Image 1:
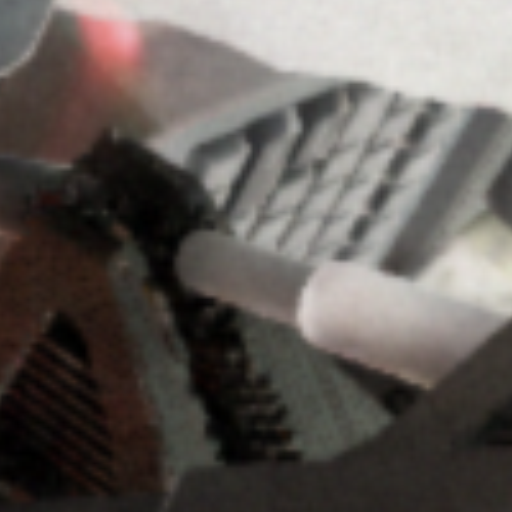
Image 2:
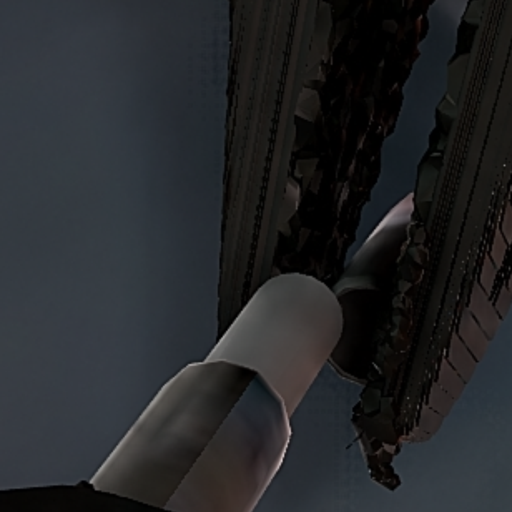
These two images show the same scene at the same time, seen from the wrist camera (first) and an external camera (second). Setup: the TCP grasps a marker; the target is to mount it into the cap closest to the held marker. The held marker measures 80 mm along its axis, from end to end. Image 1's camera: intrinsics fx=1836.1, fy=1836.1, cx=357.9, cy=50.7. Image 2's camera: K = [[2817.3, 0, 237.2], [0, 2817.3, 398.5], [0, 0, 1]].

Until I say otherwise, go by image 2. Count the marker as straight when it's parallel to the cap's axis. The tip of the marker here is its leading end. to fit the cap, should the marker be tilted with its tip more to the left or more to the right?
right
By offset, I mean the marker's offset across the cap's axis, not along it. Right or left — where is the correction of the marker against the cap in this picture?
Right
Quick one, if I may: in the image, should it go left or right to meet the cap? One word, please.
right
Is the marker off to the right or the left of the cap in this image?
The left
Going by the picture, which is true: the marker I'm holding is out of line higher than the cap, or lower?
higher
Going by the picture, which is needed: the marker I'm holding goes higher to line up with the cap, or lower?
lower
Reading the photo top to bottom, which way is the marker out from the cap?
Toward the top
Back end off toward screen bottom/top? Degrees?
Toward screen top, 2°
